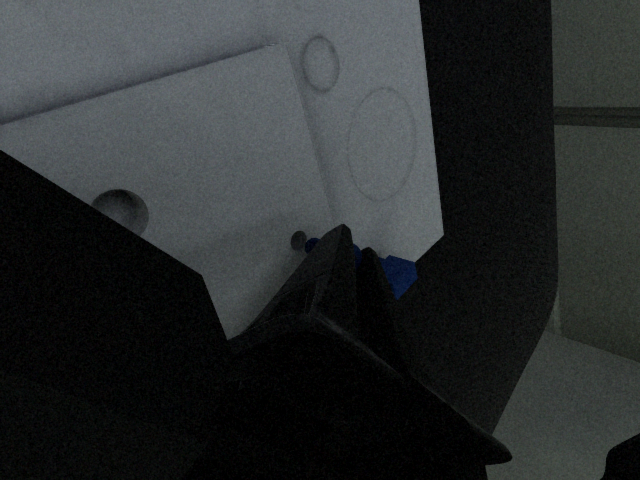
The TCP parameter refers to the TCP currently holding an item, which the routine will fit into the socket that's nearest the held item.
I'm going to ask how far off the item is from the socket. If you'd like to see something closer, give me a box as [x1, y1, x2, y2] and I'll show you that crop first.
[260, 200, 360, 300]
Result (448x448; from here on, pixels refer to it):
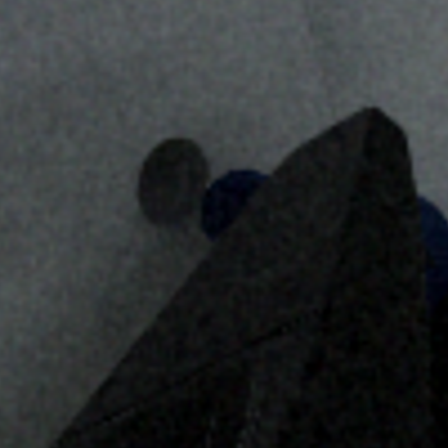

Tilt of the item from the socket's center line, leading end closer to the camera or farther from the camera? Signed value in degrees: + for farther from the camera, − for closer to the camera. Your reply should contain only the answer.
12

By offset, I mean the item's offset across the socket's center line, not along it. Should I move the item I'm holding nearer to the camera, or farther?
I should move it nearer.

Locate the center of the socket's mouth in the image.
[174, 182]

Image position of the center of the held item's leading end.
[235, 208]

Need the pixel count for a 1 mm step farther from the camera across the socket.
7.6

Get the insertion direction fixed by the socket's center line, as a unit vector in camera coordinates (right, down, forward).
[-0.68, -0.20, 0.71]

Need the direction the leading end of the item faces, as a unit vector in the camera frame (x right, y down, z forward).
[-0.51, -0.16, 0.84]

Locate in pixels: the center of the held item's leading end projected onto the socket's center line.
[204, 192]

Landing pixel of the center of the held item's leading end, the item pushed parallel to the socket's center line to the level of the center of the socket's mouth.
[205, 198]
